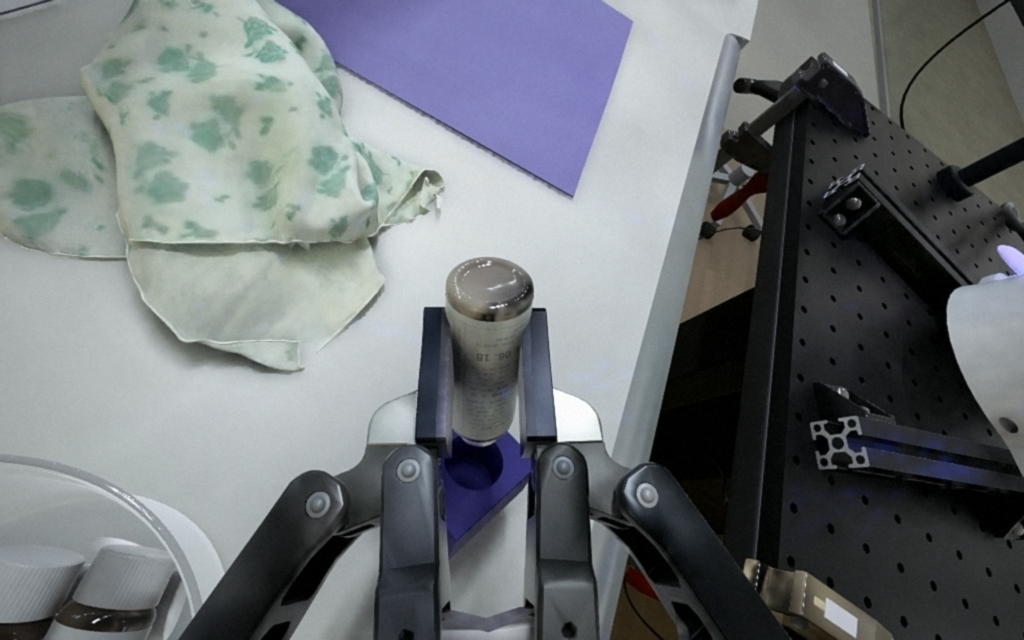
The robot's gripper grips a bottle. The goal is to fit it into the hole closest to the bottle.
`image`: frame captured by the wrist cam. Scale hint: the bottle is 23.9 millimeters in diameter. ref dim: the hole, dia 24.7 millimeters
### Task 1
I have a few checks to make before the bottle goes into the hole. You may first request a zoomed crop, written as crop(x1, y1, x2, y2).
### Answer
crop(360, 200, 690, 530)
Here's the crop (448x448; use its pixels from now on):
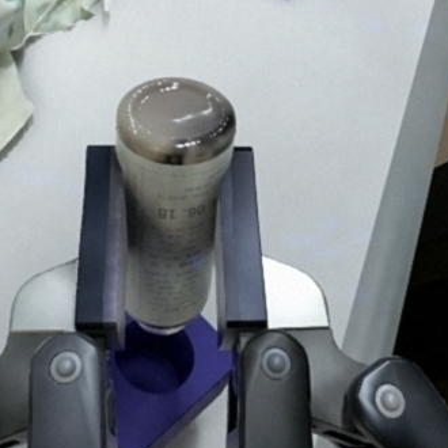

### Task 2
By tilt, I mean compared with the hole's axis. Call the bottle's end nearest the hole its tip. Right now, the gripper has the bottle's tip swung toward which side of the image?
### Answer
Right

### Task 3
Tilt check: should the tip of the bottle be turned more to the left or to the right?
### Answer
left

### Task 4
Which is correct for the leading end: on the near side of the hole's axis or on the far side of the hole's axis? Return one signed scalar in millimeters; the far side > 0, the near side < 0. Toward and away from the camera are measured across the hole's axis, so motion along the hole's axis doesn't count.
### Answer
0.2
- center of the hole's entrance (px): [155, 353]
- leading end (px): [162, 308]
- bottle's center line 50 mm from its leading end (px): [172, 181]
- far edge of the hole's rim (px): [168, 320]
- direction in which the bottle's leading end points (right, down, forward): [-0.09, 0.72, 0.69]
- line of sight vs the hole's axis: 29°
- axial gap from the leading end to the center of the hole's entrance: 23.2 mm
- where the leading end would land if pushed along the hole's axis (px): [146, 348]
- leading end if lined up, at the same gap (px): [172, 313]
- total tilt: 10°
